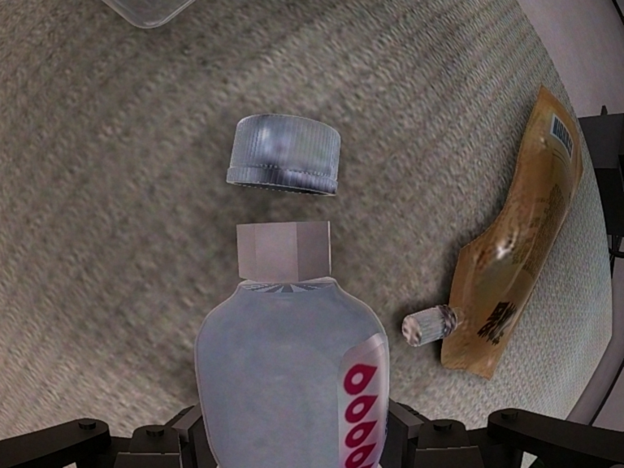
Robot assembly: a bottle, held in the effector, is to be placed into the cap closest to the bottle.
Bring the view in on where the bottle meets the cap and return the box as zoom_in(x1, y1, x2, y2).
zoom_in(90, 108, 450, 468)
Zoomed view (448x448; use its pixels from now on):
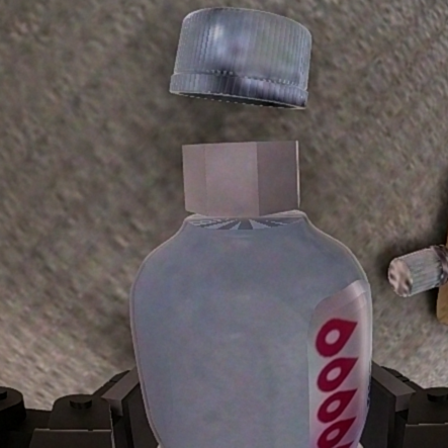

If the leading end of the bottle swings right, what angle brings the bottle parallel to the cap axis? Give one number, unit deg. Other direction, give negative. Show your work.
Leading end at (241, 142)
50 mm back along its center line: (251, 351)
If it were straight, that would be at (219, 342)
The difference has a component of 31.9 px right
At about 4.08 px/mm, that's 31.9 / 4.08 = 7.8 mm
Its rear end leans asin(7.8 / 50) = 9° that way, so its leading end points left
=> 9

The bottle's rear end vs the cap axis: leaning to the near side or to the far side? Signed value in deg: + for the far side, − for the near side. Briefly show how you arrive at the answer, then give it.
If it were straight, the bottle would be seen about 94° from end-on
It's seen about 90° from end-on
Its rear end leans 94 - 90 = 4° to the near side, so its leading end points to the far side
=> -4

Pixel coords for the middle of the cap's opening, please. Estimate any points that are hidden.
(237, 99)

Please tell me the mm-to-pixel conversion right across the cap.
4.5

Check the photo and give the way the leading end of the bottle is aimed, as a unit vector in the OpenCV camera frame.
[-0.03, -1.00, -0.04]

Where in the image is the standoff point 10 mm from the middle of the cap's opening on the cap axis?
(231, 144)

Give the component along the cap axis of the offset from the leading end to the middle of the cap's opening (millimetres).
9.1 mm

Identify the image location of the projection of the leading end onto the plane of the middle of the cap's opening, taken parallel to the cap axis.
(247, 100)
